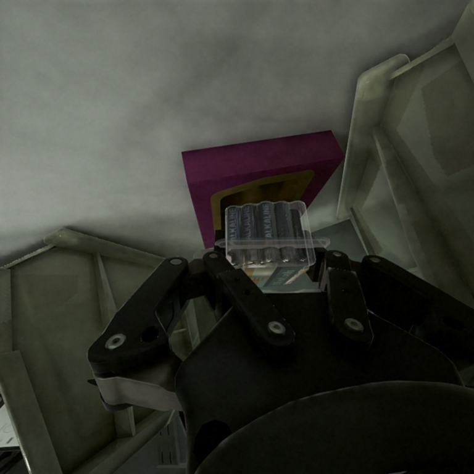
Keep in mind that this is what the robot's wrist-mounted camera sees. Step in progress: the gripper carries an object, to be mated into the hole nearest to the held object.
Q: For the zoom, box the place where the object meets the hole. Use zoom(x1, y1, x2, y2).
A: zoom(160, 110, 350, 300)
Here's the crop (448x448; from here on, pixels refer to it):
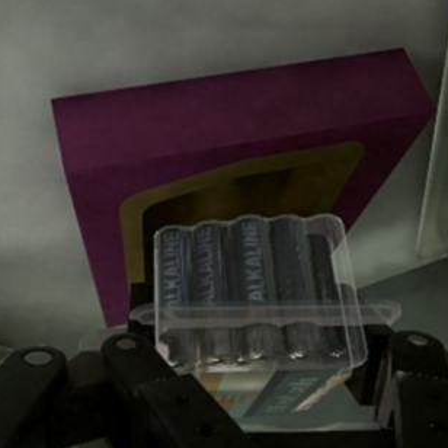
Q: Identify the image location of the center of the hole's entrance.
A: (227, 235)
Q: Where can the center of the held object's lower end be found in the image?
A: (236, 266)
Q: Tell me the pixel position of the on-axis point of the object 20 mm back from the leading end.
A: (241, 321)
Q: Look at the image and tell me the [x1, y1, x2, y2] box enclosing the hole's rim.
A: [142, 164, 334, 289]
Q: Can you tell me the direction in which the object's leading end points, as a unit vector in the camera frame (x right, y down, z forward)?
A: [-0.03, -0.91, 0.41]
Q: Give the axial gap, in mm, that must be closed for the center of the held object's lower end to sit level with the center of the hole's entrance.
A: 12.4 mm
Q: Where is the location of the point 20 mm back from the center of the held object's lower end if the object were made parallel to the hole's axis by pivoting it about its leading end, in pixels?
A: (253, 321)
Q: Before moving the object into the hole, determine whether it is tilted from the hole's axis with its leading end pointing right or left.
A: Right
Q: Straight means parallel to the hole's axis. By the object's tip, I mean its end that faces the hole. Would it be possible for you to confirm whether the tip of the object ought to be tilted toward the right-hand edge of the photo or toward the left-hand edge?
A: It ought to be tilted toward the left-hand edge.
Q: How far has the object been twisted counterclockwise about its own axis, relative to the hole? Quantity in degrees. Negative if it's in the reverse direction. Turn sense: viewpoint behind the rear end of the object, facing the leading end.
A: 1
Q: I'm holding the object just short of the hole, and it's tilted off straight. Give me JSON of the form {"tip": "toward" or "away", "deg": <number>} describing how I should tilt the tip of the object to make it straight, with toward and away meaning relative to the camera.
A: {"tip": "toward", "deg": 6}
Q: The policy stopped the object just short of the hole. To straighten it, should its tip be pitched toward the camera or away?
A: Its tip should be pitched toward the camera.
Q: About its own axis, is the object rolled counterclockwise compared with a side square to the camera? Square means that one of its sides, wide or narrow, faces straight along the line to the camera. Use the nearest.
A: No
